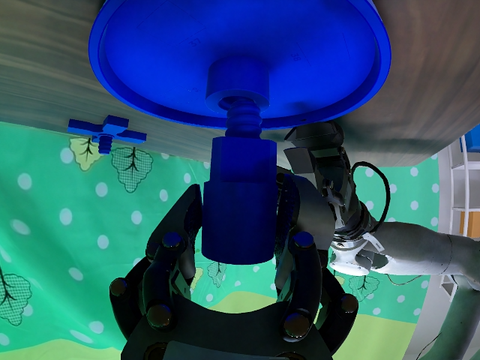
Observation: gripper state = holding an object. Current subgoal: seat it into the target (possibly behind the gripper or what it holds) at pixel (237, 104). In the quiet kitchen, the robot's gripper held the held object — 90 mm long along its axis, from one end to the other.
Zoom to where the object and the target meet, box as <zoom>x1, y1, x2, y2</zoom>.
<zoom>140, 40, 370, 270</zoom>
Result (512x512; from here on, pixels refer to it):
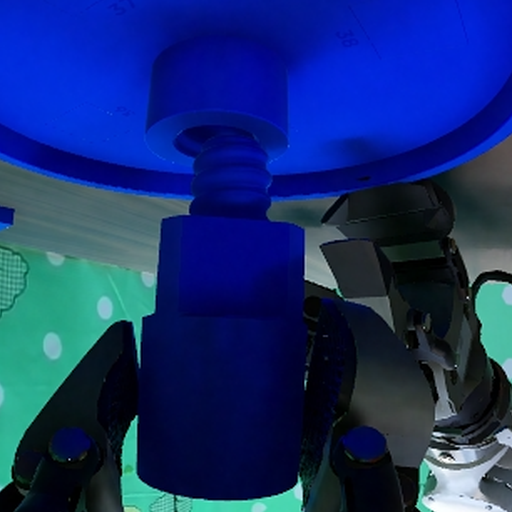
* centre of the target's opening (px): (217, 144)
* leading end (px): (232, 146)
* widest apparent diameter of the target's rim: 85 px
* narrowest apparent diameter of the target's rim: 35 px
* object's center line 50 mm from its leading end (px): (224, 324)
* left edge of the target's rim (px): (174, 144)
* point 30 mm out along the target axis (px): (213, 240)
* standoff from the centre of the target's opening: 4.5 mm
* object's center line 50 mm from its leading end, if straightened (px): (227, 324)
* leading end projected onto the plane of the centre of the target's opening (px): (233, 132)

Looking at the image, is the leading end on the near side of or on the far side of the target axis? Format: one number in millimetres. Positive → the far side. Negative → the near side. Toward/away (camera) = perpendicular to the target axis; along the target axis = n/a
-9.2

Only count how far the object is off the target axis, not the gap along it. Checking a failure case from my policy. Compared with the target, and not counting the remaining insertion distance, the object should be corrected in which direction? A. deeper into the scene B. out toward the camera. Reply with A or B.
A

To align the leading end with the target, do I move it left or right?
left

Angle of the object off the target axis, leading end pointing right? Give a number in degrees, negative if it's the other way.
+1

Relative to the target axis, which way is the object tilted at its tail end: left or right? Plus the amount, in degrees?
left, 1 deg

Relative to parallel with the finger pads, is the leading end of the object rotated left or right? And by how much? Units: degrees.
right, 1 deg
